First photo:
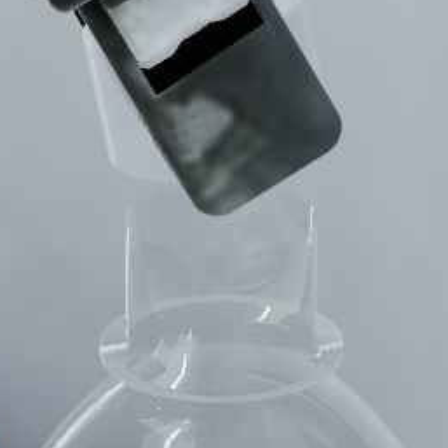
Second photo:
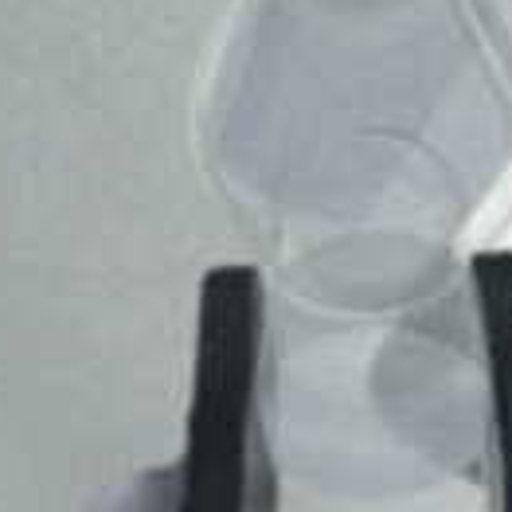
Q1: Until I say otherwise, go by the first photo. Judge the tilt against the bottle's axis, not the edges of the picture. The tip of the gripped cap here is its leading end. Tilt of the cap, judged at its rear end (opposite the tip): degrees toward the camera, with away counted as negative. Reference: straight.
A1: 2.6°
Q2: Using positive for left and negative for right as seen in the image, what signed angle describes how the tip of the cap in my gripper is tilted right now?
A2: -10.5°
